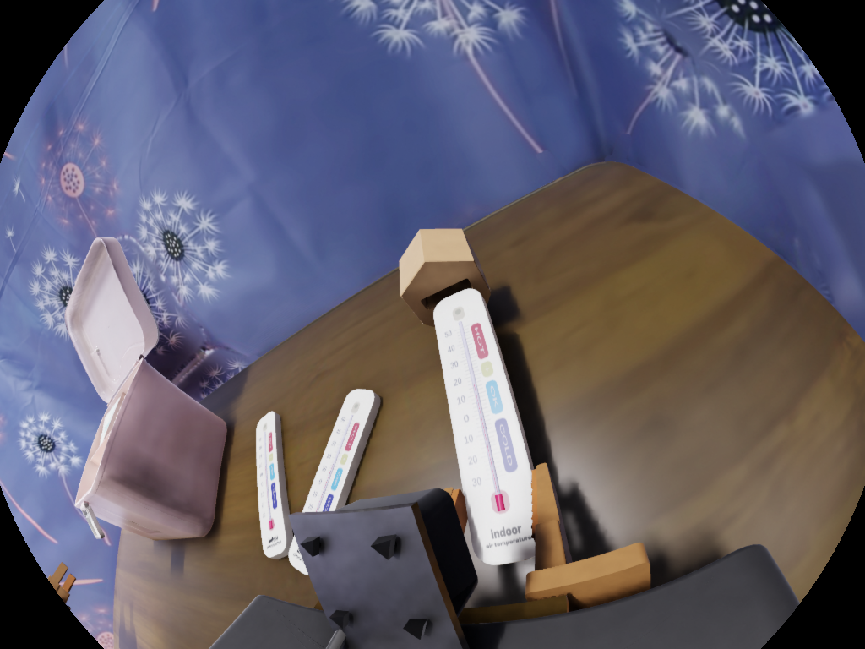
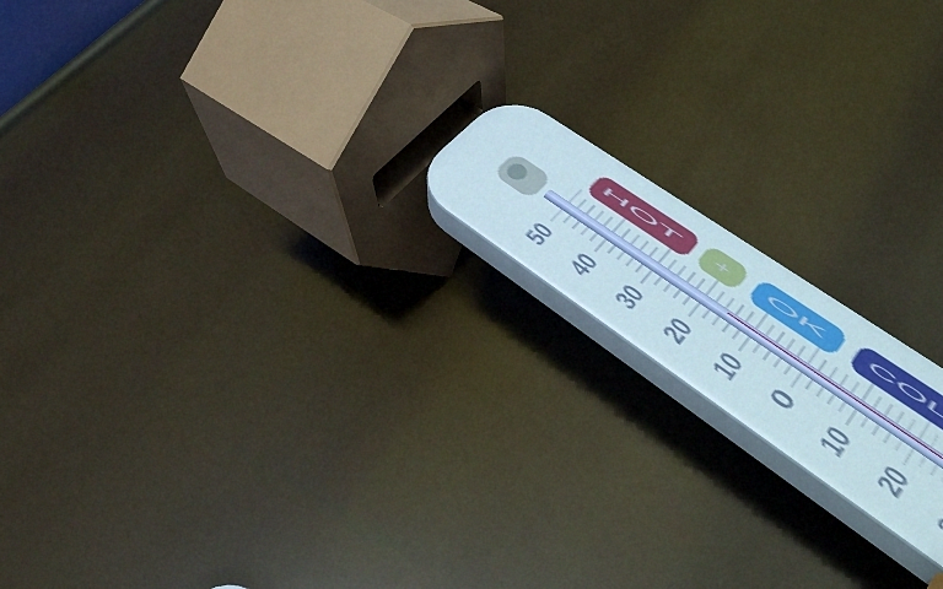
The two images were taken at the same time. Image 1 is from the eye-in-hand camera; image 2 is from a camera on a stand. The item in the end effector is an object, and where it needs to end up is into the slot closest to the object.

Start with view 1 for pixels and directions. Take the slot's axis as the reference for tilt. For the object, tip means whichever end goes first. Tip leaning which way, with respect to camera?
Toward the camera.
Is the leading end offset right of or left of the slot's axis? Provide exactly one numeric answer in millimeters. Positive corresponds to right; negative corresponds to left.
5.2
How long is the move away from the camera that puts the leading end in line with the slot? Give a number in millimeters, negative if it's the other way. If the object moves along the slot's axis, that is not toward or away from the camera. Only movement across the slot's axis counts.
-1.6
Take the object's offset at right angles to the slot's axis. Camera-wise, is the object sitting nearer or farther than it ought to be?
farther
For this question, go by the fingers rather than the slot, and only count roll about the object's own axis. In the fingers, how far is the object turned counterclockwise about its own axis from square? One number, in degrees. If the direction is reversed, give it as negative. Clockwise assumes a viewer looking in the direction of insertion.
0
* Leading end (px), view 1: (456, 297)
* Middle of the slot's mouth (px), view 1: (446, 294)
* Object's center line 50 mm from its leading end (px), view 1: (473, 368)
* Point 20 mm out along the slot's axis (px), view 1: (451, 317)
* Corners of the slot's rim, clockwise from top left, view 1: (419, 300), (467, 277), (473, 288), (427, 310)
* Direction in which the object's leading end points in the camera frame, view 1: [-0.13, -0.76, 0.63]
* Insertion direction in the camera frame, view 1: [-0.10, -0.69, 0.72]
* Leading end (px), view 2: (458, 146)
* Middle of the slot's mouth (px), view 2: (430, 143)
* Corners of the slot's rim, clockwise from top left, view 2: (371, 177), (480, 78), (482, 113), (379, 210)
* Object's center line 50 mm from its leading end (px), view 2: (667, 289)
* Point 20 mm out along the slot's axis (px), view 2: (512, 189)
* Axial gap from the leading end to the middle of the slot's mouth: 2.9 mm
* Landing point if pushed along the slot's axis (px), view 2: (447, 140)
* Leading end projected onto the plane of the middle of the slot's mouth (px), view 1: (455, 294)
